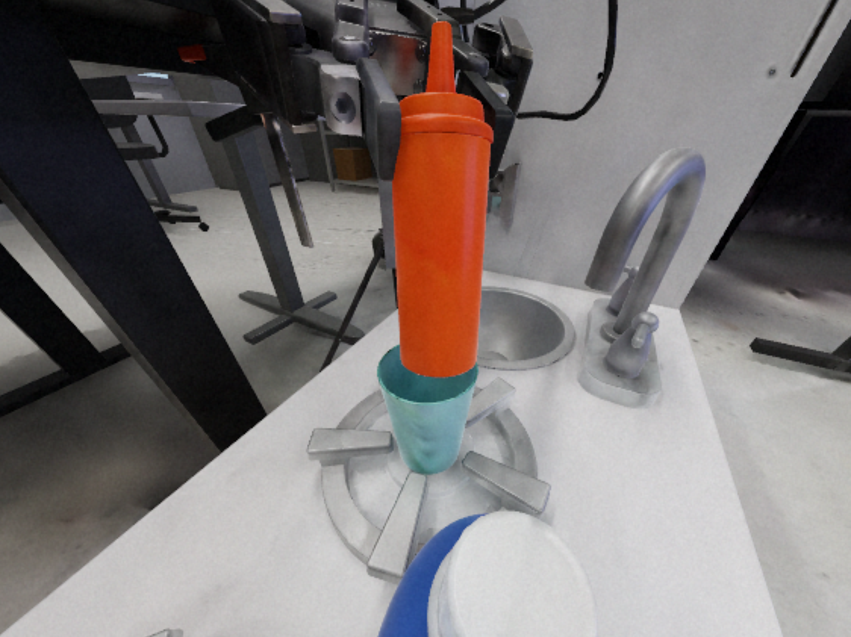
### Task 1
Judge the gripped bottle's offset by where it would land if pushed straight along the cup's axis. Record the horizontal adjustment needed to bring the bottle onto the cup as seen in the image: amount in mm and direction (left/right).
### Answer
5 mm left
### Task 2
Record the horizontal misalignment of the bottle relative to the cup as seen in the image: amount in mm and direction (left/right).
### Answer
5 mm right
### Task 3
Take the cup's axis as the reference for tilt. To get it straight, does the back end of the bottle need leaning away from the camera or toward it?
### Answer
Toward the camera
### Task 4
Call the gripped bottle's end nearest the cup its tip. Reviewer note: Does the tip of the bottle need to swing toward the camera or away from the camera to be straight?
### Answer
The tip needs to swing 12° away from the camera.
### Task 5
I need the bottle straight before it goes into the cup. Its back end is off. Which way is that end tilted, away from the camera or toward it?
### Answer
Away from the camera.
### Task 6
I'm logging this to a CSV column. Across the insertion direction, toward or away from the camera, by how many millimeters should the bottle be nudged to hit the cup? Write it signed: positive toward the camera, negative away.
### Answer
-3
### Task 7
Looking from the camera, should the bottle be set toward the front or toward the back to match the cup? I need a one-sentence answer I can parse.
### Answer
It should be set toward the back.
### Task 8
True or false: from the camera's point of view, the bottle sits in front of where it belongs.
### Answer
True
